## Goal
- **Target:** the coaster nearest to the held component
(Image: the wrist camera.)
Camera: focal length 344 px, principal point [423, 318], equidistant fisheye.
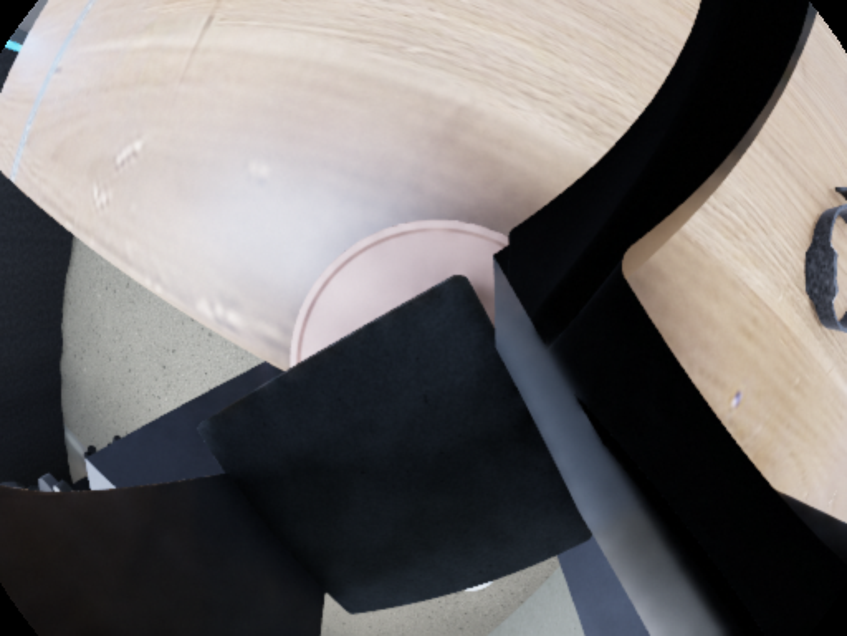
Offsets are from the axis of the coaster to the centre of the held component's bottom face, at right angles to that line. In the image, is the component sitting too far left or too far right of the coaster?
Left

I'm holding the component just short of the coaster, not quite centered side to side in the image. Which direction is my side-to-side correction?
Rightward.

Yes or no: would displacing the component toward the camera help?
Yes
